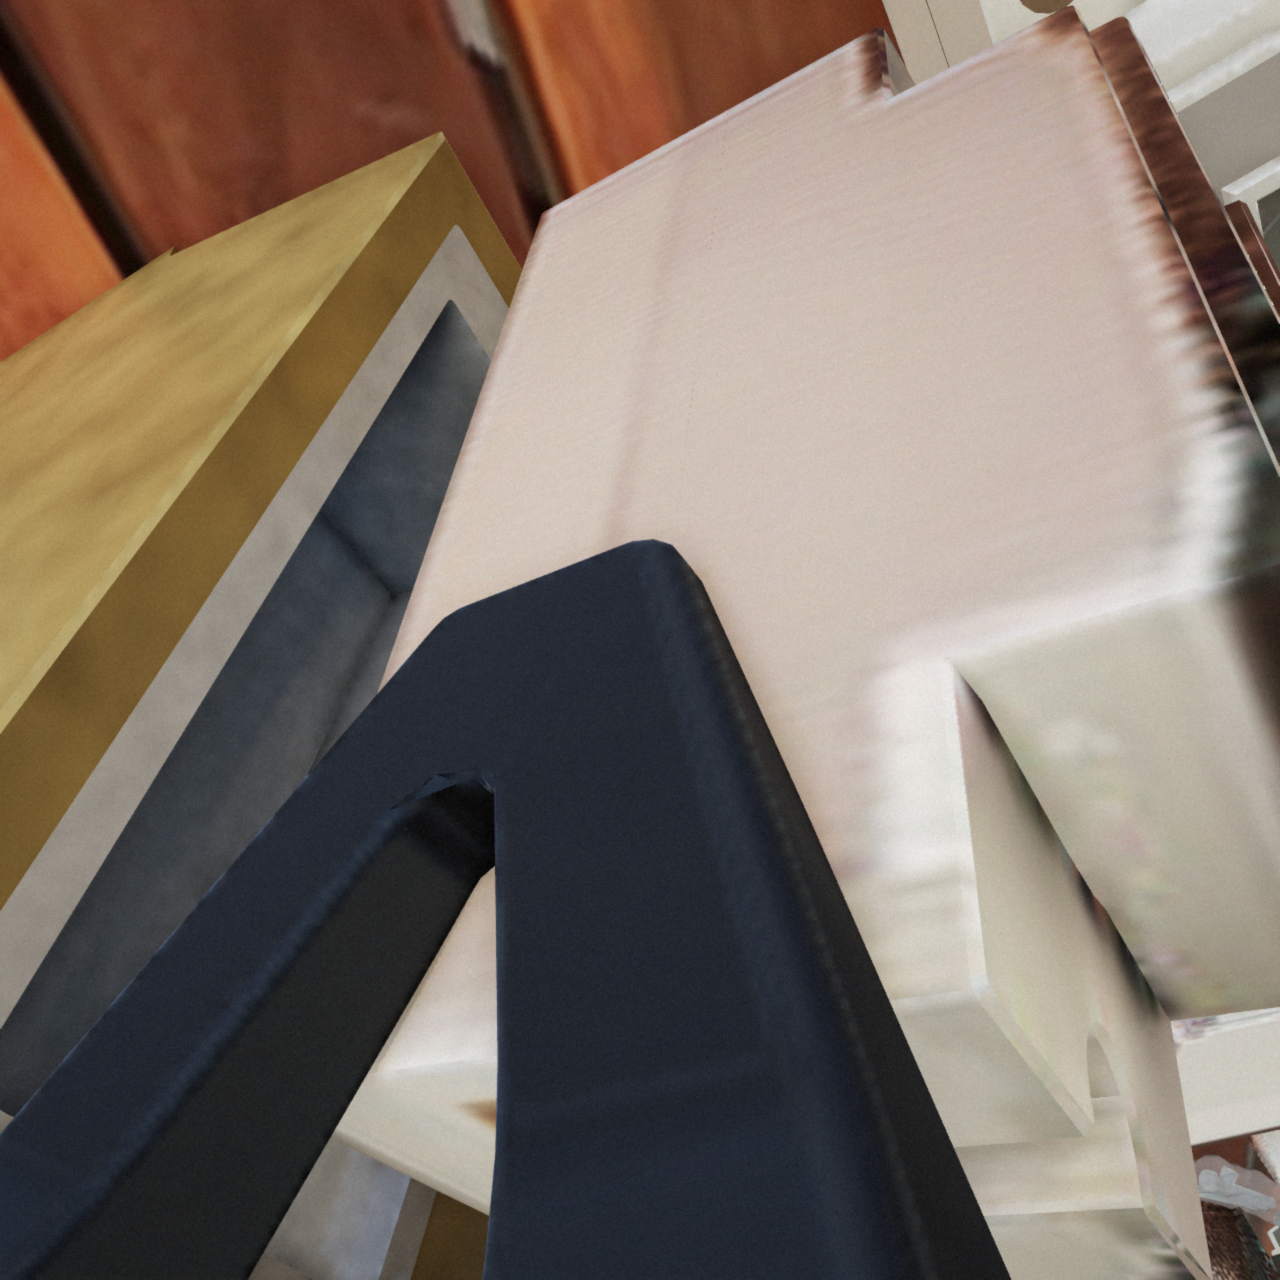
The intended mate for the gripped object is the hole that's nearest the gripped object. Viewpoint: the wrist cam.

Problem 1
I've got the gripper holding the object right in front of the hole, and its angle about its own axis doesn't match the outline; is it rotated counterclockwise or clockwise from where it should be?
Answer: It's rotated 3° counterclockwise from where it should be.
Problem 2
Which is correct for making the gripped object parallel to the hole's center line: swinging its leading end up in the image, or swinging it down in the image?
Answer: Up
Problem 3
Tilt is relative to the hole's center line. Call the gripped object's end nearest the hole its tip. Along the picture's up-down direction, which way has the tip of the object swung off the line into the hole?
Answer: Downward
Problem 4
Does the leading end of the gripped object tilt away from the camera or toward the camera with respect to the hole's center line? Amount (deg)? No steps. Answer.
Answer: 1 degree away
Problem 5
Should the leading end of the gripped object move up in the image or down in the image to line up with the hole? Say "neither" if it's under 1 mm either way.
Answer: Down
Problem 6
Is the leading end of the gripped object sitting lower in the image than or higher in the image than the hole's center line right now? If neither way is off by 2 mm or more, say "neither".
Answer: Higher
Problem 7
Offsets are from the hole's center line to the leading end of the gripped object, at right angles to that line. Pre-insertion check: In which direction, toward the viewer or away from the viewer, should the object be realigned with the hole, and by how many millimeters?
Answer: Away from the viewer, 2 mm
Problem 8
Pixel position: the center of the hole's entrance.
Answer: (416, 726)
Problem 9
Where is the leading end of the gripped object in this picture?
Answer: (591, 662)
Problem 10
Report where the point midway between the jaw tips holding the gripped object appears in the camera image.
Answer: (736, 777)
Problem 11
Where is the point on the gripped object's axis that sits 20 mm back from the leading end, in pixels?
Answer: (830, 580)
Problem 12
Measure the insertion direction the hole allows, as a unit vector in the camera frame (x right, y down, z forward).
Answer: [-0.87, 0.16, 0.46]
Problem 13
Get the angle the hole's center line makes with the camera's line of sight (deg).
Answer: 51
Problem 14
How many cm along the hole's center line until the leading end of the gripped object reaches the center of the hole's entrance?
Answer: 1.9 cm
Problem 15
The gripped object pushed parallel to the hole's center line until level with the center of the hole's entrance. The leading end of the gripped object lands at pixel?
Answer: (396, 695)
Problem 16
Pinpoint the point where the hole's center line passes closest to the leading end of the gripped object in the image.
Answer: (609, 696)
